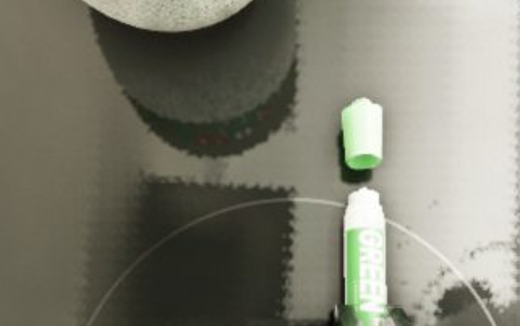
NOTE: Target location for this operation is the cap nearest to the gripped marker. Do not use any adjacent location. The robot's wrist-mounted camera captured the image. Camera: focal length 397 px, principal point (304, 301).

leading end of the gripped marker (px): (363, 187)
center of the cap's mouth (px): (363, 161)
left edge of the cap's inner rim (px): (347, 163)
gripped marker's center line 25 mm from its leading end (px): (364, 241)
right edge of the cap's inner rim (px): (379, 160)
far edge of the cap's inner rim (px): (363, 168)
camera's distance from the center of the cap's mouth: 19.4 cm
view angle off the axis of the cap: 65 deg
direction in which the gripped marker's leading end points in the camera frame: [0.00, -0.99, 0.11]
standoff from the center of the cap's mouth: 11.5 mm
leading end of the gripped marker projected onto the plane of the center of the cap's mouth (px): (362, 163)
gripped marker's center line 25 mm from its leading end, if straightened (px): (365, 241)
